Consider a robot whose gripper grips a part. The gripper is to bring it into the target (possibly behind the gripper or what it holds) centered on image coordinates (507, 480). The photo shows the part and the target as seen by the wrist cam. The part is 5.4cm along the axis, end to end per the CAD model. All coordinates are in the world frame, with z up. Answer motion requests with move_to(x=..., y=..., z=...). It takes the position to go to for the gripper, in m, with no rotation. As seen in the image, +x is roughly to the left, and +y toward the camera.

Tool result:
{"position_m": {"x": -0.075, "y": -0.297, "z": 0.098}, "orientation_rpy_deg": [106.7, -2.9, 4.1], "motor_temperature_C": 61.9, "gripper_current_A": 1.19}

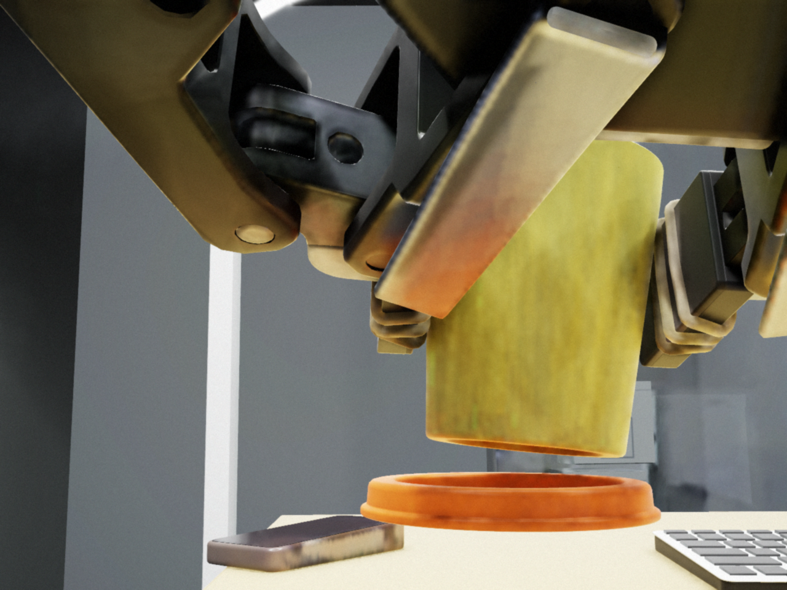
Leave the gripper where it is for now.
move_to(x=-0.075, y=-0.297, z=0.098)
